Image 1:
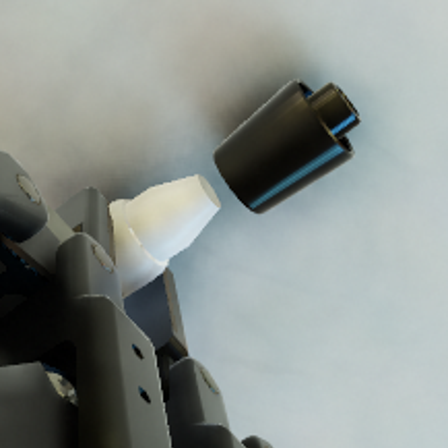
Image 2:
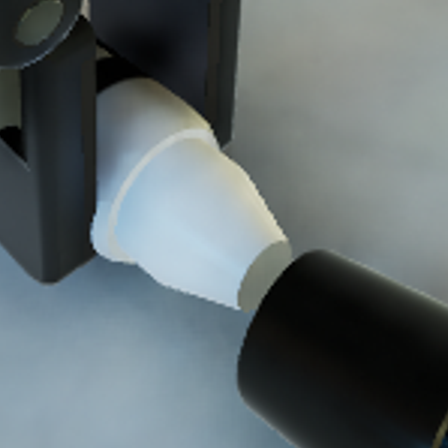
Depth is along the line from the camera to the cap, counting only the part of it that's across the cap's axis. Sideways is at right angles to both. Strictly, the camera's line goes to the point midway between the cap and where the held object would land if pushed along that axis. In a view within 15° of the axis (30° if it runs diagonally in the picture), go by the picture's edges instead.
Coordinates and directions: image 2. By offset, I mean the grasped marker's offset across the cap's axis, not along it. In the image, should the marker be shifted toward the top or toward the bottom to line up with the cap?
Toward the bottom

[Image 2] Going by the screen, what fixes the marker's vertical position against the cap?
Bring it lower

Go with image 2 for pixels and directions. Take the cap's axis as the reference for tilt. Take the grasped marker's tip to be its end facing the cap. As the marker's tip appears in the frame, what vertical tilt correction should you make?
Tip tilted up

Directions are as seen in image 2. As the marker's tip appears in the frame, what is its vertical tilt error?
Tip tilted down
